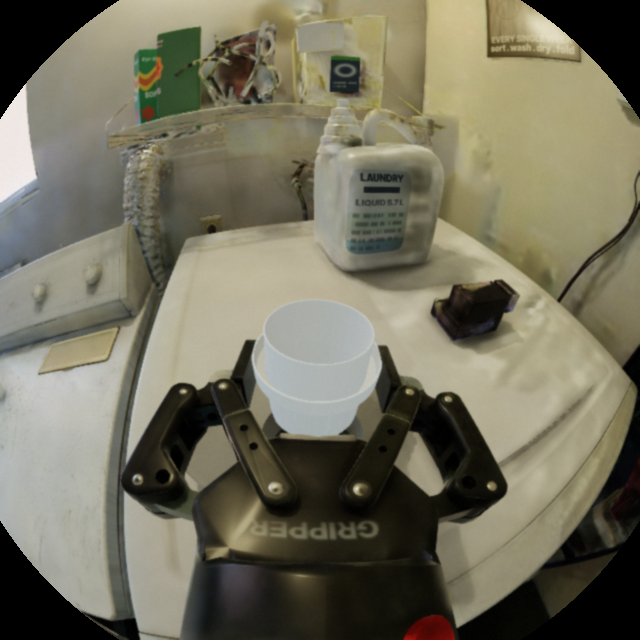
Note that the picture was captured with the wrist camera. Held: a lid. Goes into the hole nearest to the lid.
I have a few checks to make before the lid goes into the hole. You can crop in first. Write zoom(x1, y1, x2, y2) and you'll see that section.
zoom(180, 310, 420, 550)
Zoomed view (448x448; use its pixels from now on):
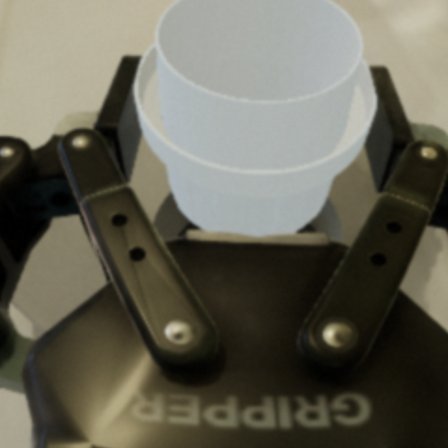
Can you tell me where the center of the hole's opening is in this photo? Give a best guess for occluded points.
(246, 238)
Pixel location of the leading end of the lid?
(249, 176)
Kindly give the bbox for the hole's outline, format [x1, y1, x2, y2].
[149, 159, 343, 331]
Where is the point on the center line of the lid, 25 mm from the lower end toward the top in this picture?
(252, 130)
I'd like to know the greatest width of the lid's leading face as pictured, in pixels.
158 px
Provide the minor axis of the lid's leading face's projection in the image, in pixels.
123 px
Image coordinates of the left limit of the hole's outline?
(149, 240)
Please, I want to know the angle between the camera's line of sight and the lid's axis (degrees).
38°
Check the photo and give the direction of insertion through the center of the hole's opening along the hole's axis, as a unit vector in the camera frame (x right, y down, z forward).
[0.00, 0.77, 0.64]
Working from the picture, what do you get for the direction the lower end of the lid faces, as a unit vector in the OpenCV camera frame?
[-0.06, 0.83, 0.55]
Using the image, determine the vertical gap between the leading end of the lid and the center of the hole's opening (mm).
4.8 mm
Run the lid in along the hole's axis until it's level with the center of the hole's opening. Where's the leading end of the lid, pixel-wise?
(249, 183)
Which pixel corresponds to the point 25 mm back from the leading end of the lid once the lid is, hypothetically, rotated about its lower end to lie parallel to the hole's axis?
(247, 136)
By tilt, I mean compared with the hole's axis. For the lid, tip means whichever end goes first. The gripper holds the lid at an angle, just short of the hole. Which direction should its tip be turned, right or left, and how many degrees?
Right, 4 degrees
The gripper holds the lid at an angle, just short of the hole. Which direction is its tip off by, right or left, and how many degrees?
Left, 4 degrees
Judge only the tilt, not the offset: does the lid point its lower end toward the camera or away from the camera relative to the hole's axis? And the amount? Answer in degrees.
Toward, 6°
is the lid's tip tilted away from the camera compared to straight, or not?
no
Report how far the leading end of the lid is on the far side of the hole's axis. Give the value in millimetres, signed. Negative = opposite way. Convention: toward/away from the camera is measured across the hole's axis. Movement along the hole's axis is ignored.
+22.8
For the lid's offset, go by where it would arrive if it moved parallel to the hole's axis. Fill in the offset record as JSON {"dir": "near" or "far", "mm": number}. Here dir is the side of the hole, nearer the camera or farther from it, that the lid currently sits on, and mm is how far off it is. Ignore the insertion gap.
{"dir": "far", "mm": 22.8}
